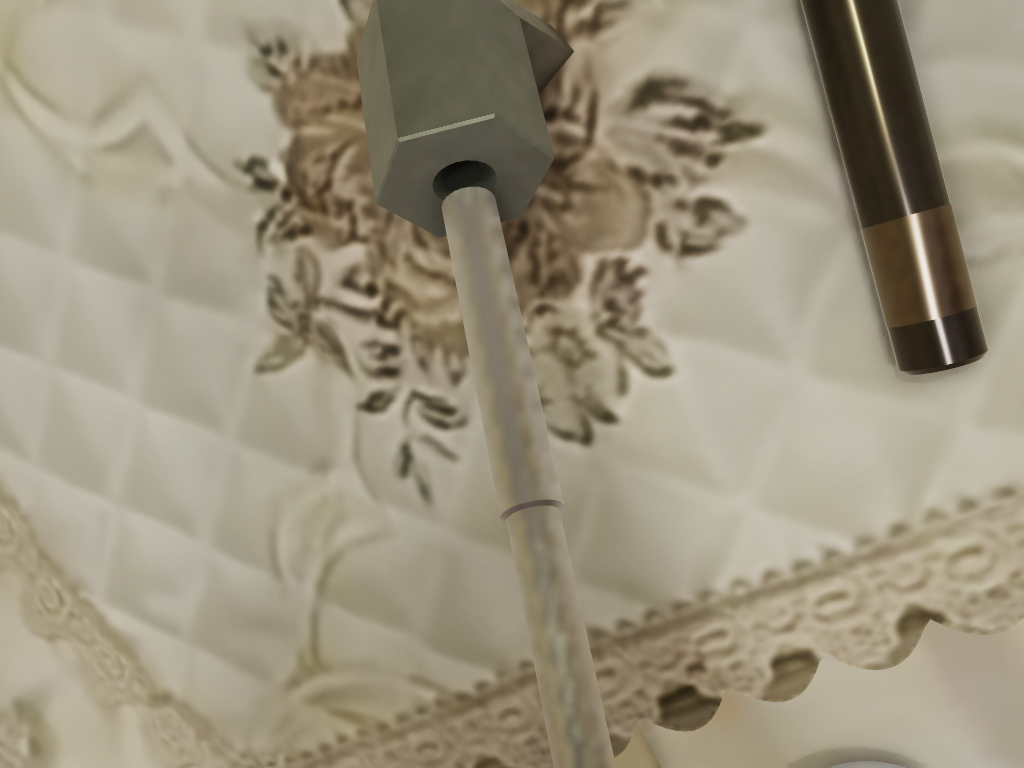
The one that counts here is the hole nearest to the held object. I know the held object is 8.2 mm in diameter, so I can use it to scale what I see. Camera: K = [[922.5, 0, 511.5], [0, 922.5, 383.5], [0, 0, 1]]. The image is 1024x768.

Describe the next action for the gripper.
Shift the held object 1.8 mm away from the camera. Then guide it straight in.
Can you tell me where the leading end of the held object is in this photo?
x=468, y=204
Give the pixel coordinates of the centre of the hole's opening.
x=464, y=182
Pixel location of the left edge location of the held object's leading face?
x=441, y=210
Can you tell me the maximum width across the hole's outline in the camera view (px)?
65 px
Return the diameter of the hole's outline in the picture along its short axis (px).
42 px
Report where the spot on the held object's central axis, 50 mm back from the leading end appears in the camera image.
x=532, y=515
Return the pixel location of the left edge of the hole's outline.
x=432, y=188
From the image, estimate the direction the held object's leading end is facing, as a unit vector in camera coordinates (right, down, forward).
[-0.18, -0.87, 0.45]
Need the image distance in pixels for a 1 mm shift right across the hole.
6.4
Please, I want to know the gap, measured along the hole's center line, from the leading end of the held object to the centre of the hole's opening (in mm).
5.8 mm
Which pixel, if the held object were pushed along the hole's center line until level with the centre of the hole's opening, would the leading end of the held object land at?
x=463, y=175
